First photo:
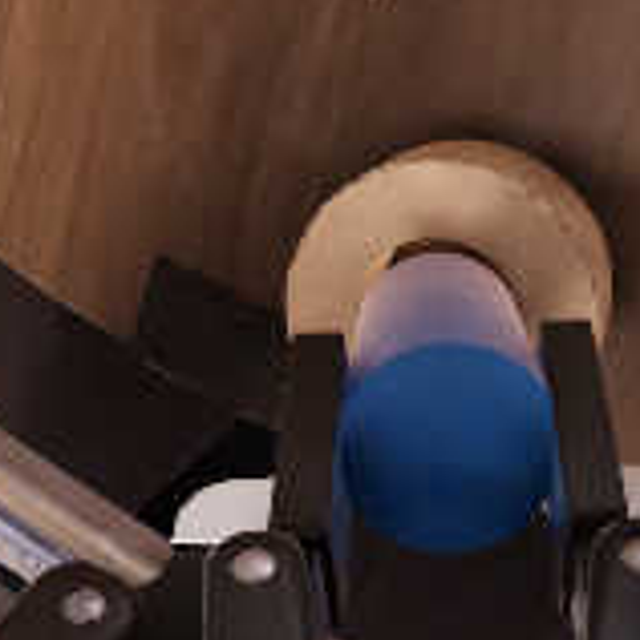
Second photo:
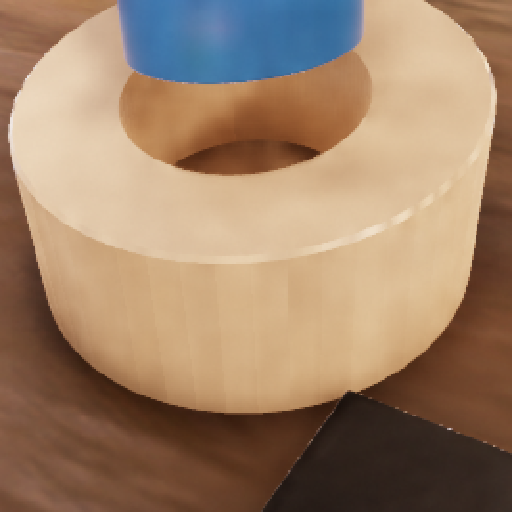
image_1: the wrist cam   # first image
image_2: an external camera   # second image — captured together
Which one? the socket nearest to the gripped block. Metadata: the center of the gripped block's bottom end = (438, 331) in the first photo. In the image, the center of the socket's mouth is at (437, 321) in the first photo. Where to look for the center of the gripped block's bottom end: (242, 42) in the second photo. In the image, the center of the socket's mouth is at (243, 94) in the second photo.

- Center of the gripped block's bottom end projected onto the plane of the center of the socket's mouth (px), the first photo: (446, 321)
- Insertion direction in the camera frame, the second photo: [0.15, 0.63, 0.77]
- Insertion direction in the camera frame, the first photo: [0.27, -0.25, 0.93]
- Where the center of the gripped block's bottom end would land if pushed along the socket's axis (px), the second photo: (244, 86)
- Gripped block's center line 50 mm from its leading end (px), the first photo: (447, 427)

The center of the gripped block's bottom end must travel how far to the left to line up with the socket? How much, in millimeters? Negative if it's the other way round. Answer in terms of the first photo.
1.7

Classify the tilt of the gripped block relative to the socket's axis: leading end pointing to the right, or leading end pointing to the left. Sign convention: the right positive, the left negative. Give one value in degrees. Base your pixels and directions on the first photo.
-15

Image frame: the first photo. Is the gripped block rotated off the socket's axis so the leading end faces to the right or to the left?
Left

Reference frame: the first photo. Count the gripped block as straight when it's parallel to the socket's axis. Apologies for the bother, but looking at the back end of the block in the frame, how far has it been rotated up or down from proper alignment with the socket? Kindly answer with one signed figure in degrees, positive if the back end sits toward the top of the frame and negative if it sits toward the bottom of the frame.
+3°
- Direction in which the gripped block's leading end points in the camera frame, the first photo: [0.01, -0.21, 0.98]

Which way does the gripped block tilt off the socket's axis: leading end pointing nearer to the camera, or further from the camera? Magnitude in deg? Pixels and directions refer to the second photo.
Nearer, 15°
